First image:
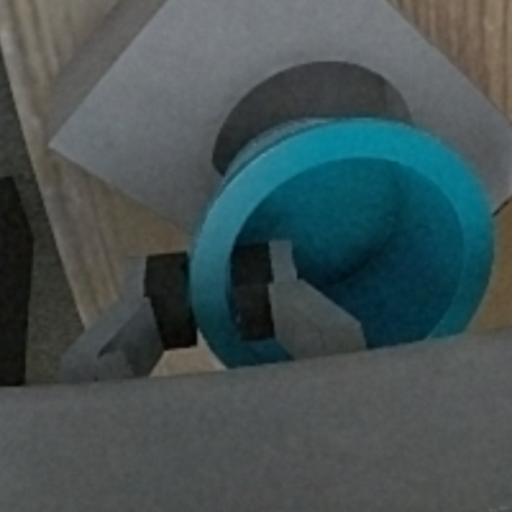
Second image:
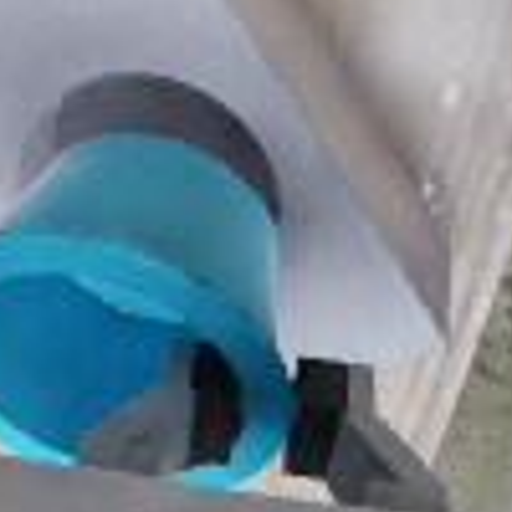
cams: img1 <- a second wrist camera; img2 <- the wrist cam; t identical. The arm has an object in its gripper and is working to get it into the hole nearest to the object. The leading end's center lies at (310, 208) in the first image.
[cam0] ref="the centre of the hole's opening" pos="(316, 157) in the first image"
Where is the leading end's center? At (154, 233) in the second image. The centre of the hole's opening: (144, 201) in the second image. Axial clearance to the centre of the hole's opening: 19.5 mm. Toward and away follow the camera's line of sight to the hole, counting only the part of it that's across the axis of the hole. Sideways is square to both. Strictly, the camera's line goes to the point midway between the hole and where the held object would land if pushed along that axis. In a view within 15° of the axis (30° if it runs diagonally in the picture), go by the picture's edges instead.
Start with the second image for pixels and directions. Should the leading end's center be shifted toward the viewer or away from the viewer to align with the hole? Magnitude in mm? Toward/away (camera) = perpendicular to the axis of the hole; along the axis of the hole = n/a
Away, 6.3 mm
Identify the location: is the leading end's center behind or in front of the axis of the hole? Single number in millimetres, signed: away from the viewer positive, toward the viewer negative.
-6.3
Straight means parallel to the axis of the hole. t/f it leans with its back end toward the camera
false
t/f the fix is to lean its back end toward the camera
true
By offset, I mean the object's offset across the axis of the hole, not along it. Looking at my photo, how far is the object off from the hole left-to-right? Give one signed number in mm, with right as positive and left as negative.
+5.6 mm
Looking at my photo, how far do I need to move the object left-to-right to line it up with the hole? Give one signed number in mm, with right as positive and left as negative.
-5.6 mm
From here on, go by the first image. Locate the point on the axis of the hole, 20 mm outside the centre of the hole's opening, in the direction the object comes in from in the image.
(335, 193)
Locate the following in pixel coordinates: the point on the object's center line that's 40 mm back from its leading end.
(347, 271)
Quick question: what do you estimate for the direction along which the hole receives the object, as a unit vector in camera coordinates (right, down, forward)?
[-0.24, -0.47, 0.85]
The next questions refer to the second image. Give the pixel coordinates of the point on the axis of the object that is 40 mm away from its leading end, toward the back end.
(98, 374)
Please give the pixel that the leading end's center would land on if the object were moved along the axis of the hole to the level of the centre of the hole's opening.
(176, 193)
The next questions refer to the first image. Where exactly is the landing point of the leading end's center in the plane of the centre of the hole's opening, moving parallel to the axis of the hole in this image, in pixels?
(293, 173)
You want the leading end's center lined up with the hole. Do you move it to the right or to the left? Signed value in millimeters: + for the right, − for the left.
8.3
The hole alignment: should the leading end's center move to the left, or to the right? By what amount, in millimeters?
Right, 8.3 mm
